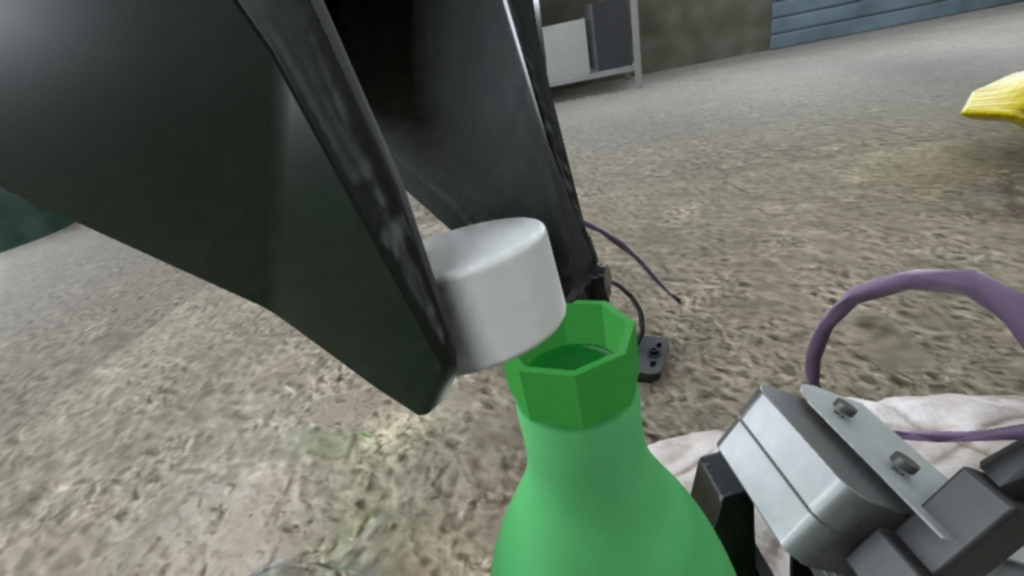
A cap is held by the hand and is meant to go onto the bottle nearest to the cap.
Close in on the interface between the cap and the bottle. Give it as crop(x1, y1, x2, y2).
crop(290, 10, 770, 490)
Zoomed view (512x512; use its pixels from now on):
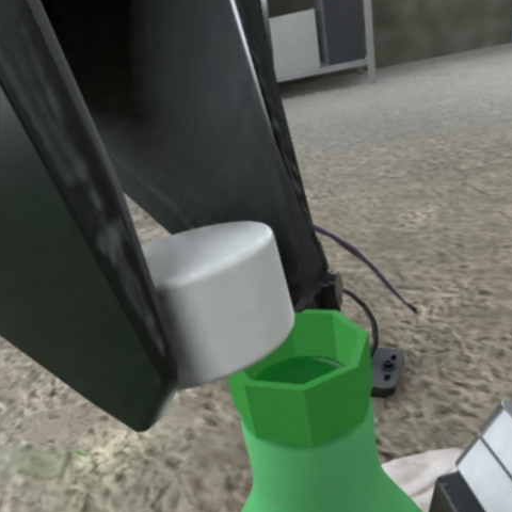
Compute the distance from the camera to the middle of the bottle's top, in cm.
8.8 cm
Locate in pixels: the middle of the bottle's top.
(294, 344)
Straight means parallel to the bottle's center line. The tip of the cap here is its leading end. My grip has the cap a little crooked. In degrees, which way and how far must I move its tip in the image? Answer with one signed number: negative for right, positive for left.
4°
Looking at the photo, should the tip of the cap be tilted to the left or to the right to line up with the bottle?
To the left.
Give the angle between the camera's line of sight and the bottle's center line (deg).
56 degrees
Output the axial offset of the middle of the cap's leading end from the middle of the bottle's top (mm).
5.9 mm
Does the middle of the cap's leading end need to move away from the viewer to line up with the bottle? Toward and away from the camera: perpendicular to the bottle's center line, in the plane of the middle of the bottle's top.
yes
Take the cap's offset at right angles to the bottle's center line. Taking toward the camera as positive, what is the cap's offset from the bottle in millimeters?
2.5 mm
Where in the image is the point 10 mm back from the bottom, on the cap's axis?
(184, 283)
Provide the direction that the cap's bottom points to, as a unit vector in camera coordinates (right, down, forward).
[0.27, 0.90, 0.33]
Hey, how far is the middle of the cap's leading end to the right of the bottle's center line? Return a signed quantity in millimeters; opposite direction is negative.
-14.4
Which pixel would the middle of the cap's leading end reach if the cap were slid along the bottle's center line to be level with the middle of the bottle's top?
(211, 370)
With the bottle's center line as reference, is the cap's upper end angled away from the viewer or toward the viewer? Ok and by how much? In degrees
away, 8 degrees
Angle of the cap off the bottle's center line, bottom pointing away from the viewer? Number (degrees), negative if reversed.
-8
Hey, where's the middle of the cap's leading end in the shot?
(203, 341)
